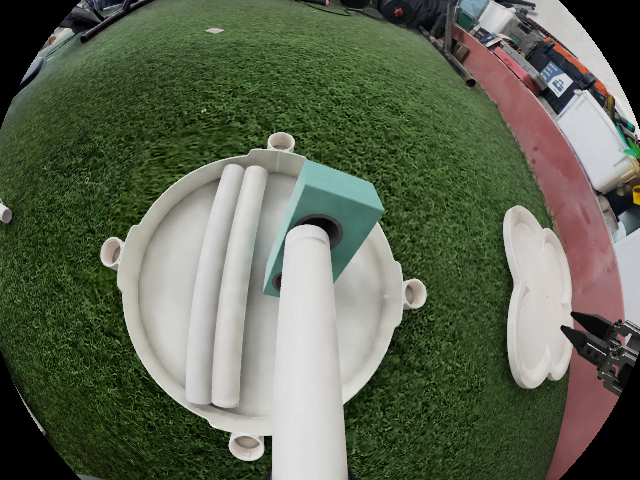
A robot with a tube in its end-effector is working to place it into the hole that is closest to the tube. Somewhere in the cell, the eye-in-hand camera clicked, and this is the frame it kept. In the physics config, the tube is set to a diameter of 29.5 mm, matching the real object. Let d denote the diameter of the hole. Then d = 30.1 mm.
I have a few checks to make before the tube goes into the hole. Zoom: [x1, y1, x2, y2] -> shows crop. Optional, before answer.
[190, 180, 390, 380]
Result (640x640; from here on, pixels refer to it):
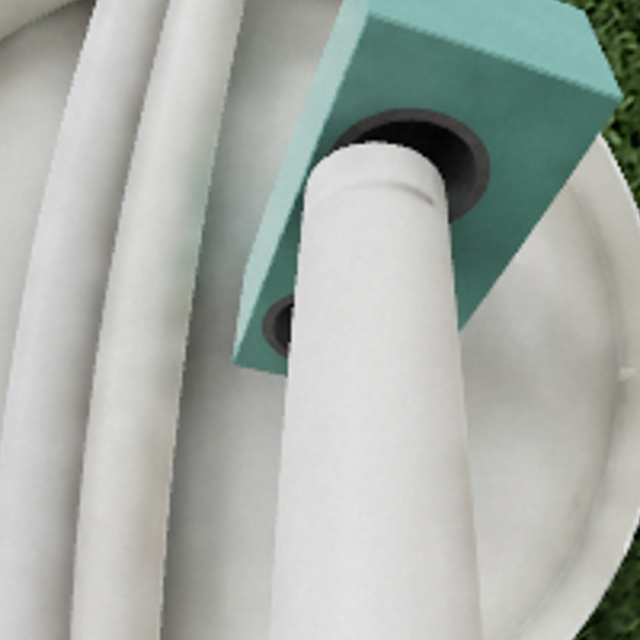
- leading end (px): x=375, y=196
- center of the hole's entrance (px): x=408, y=175
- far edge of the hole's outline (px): x=408, y=223
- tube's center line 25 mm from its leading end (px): x=375, y=286
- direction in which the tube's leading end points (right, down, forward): [-0.03, -0.67, 0.74]
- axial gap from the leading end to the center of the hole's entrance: 7 mm
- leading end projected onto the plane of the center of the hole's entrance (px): x=375, y=174
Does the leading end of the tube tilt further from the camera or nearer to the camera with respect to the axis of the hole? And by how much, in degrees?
0°
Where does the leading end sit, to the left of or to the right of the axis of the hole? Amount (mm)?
left, 7 mm
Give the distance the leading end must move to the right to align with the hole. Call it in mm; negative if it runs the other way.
7
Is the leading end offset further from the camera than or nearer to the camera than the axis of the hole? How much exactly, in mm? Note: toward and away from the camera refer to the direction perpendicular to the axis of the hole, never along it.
nearer, 1 mm
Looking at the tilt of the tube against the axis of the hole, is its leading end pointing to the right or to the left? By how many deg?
right, 1°
